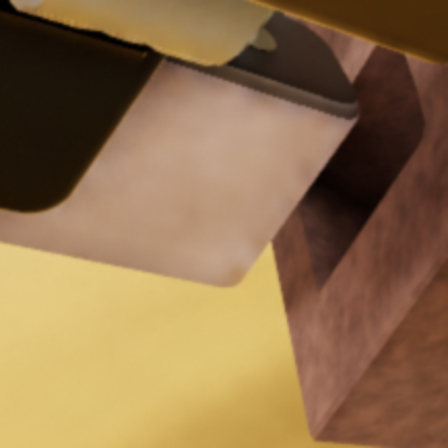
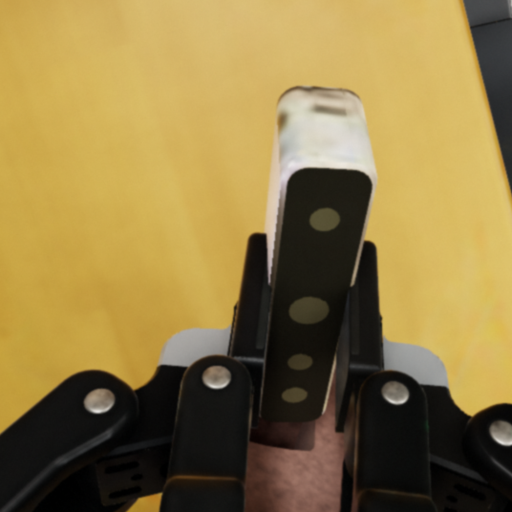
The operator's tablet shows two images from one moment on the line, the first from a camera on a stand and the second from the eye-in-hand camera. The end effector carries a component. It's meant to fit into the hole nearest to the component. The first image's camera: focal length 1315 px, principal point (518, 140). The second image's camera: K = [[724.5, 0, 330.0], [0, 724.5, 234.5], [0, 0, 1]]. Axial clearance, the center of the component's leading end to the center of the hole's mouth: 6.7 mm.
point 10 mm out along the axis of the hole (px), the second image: (289, 381)
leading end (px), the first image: (290, 159)
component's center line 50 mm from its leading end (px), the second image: (308, 244)
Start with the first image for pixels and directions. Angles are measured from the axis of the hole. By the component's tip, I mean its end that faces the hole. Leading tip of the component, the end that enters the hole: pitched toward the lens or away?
Away
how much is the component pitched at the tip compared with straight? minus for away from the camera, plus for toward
-9.7°
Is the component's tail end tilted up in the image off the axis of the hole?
yes
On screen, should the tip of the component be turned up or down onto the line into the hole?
up
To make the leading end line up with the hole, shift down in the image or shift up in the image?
up
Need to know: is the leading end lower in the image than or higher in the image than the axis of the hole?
lower
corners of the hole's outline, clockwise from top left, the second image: (251, 366), (316, 377), (314, 453), (241, 441)
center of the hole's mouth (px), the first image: (355, 156)
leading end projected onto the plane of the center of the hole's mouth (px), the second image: (281, 400)
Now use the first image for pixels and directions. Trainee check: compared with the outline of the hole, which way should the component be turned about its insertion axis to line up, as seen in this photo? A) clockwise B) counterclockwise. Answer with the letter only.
A
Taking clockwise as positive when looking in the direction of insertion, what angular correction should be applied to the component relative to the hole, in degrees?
6.7°
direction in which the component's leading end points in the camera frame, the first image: [0.70, 0.25, 0.67]
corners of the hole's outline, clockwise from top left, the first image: (392, 17), (430, 127), (318, 294), (292, 179)
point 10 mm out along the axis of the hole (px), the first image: (272, 136)
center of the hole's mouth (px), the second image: (281, 407)
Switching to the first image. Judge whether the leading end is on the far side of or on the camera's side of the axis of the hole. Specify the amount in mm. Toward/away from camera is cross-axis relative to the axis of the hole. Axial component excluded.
far side, 1.5 mm
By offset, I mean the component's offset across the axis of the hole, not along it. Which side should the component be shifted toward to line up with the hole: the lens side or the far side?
the lens side
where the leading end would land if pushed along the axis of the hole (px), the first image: (345, 172)
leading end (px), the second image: (286, 382)
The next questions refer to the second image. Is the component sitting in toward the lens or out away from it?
out
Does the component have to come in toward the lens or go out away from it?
in
